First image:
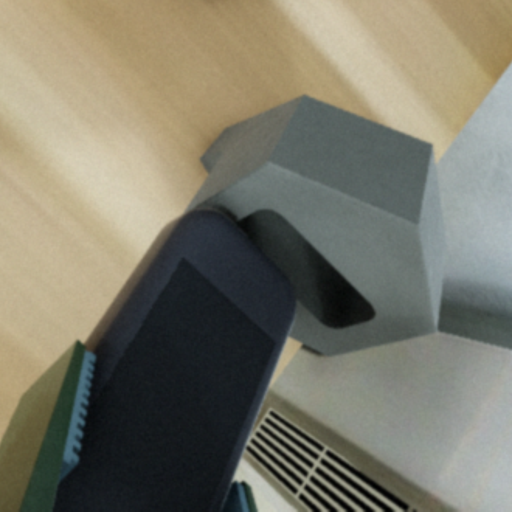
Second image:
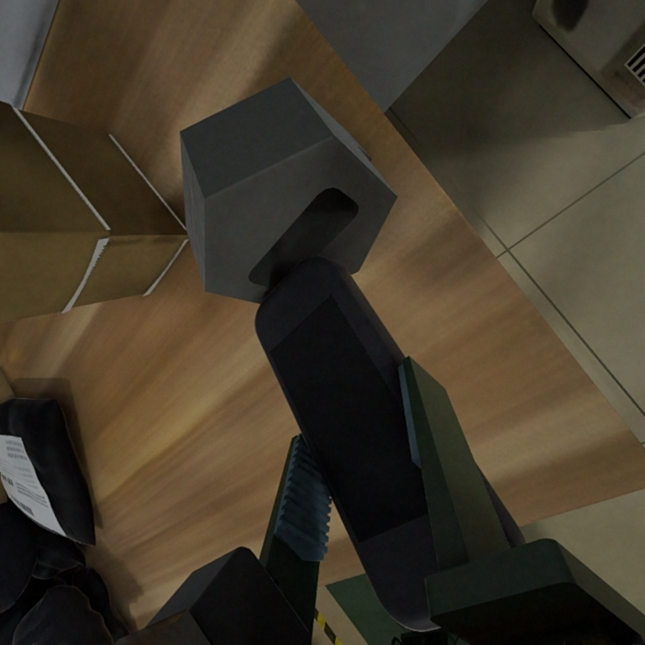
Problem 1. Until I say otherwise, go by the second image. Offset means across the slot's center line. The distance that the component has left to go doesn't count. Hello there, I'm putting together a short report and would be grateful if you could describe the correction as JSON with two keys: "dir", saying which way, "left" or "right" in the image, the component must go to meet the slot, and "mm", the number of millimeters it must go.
{"dir": "right", "mm": 15.2}
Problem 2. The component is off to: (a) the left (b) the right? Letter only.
a
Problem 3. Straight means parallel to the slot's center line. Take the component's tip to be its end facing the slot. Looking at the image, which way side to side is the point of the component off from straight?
Left
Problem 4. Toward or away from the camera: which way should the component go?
Toward the camera
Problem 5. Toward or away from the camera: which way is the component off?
Away from the camera
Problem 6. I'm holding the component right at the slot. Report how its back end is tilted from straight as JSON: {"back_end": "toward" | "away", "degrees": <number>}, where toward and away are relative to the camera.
{"back_end": "away", "degrees": 3}
